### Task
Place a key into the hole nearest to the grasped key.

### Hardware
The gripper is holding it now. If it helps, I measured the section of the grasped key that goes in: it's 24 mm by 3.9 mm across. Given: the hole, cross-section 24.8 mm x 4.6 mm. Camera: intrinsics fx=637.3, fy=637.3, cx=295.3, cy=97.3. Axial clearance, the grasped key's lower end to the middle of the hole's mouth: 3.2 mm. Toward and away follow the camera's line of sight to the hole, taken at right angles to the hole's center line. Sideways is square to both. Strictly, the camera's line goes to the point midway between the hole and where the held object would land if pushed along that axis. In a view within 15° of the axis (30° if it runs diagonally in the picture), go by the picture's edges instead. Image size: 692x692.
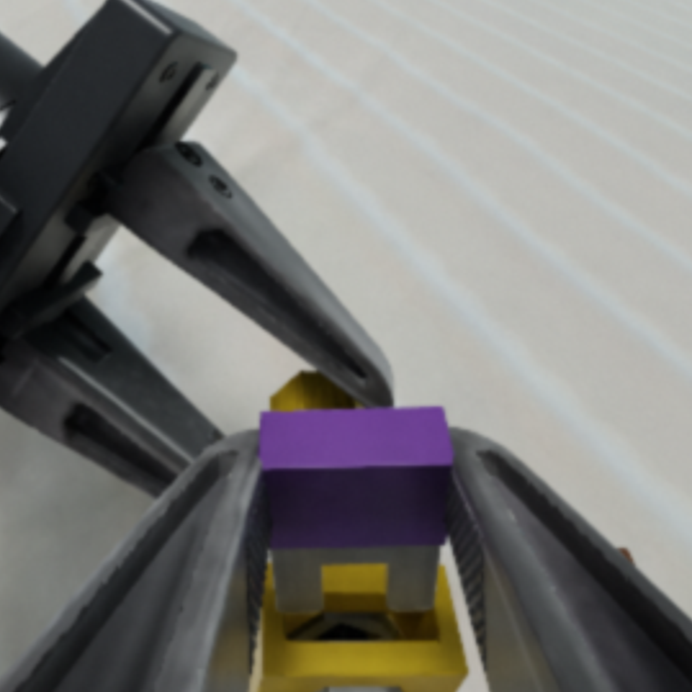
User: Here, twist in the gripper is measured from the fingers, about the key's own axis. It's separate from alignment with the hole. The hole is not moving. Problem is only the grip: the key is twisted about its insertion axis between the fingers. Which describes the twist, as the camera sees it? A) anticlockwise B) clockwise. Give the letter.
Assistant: A
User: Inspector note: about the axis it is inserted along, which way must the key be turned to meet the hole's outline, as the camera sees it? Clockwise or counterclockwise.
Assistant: counterclockwise
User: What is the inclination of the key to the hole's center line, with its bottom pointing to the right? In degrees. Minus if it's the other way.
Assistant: 10.3
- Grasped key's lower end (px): [354, 605]
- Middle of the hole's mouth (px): [361, 617]
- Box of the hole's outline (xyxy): [284, 593, 441, 642]
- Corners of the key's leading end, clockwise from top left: [283, 597], [424, 594], [427, 614], [282, 617]
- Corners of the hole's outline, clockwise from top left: [284, 593], [431, 594], [441, 641], [286, 642]
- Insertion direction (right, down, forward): [-0.16, 0.86, 0.48]
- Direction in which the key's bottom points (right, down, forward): [0.04, 0.88, 0.47]
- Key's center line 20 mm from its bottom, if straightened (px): [382, 537]
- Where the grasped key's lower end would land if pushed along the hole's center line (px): [350, 615]
